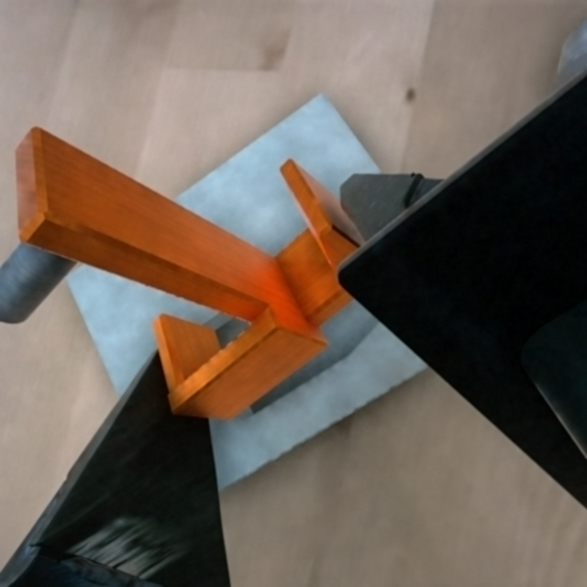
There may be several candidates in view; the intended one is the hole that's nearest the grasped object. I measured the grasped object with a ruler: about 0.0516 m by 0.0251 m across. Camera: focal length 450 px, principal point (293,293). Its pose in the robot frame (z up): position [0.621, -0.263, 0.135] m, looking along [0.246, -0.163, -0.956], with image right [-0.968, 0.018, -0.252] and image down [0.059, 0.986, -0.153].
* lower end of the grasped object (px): (289,316)
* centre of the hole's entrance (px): (301,320)
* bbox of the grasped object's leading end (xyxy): [206, 212, 386, 417]
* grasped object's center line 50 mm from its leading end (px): (92,236)
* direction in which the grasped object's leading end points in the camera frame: [0.58, 0.28, 0.76]
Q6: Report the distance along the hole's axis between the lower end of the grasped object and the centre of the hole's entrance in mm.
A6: Can't tell exactly from nearly end-on: roughly 6 to 19 mm. A look from the side would help.
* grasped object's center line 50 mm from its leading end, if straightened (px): (188,276)
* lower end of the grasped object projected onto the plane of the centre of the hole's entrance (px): (302,321)
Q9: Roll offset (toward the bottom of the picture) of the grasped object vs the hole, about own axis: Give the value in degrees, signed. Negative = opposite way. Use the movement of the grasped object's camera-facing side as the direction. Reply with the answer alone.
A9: -1
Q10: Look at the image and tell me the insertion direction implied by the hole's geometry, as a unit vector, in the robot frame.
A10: [0.00, 0.00, -1.00]
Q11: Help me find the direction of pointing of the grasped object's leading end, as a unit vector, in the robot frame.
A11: [-0.36, 0.16, -0.92]
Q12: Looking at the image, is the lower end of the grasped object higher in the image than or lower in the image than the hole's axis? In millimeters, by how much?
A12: lower, 0.4 mm
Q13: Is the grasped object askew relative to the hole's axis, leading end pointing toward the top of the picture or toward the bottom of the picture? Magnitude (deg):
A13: down, 9°
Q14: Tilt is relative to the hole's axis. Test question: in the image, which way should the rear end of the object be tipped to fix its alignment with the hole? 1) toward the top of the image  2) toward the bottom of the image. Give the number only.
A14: 2
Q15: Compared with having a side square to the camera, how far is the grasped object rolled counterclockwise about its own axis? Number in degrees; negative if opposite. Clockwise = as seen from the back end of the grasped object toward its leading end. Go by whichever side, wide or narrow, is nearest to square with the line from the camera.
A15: -35
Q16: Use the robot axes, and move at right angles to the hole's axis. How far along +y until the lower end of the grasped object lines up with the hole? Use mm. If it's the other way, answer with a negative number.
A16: -0.4
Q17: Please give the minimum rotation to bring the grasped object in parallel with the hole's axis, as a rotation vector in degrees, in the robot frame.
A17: [-10, -21, 0]
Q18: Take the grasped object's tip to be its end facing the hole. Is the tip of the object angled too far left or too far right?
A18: Too far right
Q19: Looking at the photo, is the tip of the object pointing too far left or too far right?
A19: It's pointing too far right.
